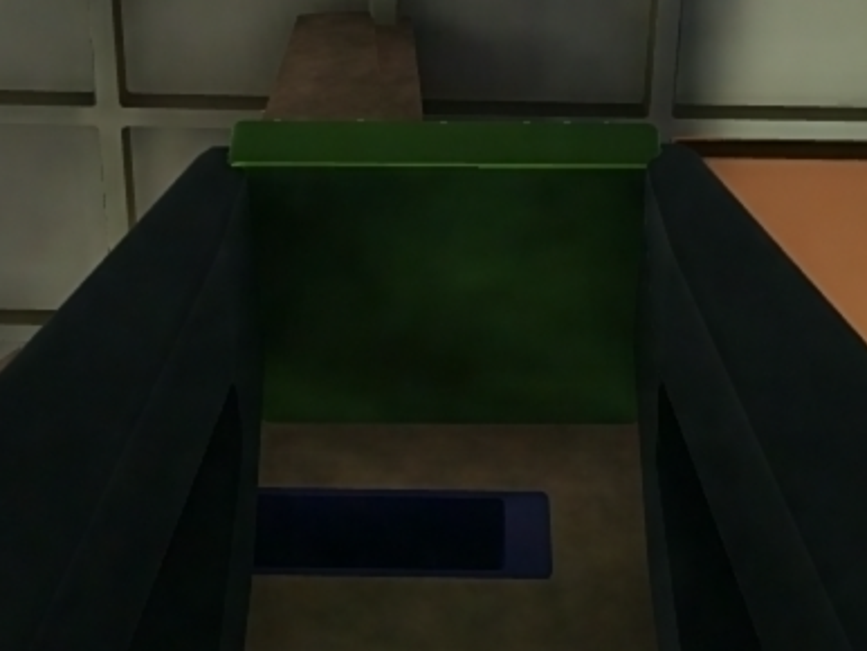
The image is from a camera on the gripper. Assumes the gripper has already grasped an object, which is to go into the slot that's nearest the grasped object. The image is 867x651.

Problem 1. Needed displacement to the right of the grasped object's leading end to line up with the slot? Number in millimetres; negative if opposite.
-10.8
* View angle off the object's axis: 35°

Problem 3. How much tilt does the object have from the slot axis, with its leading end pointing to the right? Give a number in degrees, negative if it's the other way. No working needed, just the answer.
1

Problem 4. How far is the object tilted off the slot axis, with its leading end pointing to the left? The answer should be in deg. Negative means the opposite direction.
-1
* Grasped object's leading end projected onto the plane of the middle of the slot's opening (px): (448, 491)

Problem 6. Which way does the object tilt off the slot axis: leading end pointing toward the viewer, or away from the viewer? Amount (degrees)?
Away, 13°

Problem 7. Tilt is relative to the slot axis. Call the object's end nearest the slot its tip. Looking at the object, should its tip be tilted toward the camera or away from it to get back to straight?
toward
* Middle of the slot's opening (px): (294, 530)
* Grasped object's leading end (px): (450, 402)
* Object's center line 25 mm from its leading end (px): (454, 155)

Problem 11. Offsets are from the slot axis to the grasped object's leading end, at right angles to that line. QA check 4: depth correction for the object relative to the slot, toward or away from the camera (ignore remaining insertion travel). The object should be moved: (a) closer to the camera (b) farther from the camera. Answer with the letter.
a

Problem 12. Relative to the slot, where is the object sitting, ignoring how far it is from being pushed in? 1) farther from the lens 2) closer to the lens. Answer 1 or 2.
1
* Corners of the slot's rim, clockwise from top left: (91, 491), (504, 498), (506, 570), (73, 564)
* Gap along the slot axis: 8.1 mm

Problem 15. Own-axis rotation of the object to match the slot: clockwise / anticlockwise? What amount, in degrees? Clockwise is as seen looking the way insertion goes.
Clockwise, 1°

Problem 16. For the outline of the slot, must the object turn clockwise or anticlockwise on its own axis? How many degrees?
Clockwise, 1°
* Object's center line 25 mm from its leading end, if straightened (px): (455, 94)

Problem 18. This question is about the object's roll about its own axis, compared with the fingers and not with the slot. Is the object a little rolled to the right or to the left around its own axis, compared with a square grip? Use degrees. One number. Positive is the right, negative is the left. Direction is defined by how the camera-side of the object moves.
0
